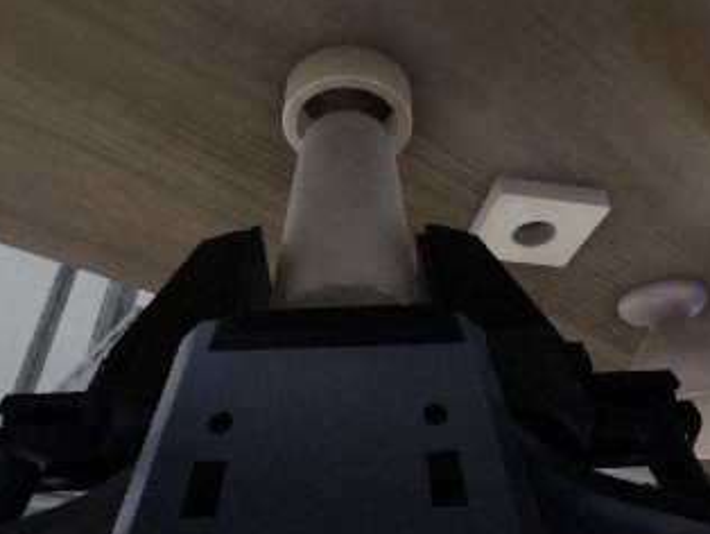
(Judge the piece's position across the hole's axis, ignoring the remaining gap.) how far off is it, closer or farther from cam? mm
farther, 2.6 mm

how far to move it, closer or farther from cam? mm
closer, 2.6 mm

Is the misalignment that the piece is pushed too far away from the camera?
Yes

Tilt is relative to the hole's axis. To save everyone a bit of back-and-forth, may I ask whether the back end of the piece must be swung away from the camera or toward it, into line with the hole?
Away

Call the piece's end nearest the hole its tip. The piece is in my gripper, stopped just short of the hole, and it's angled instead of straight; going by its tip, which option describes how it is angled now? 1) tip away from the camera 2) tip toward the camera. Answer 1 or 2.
1

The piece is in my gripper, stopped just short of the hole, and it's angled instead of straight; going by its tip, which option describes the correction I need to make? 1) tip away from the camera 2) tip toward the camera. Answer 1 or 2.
2
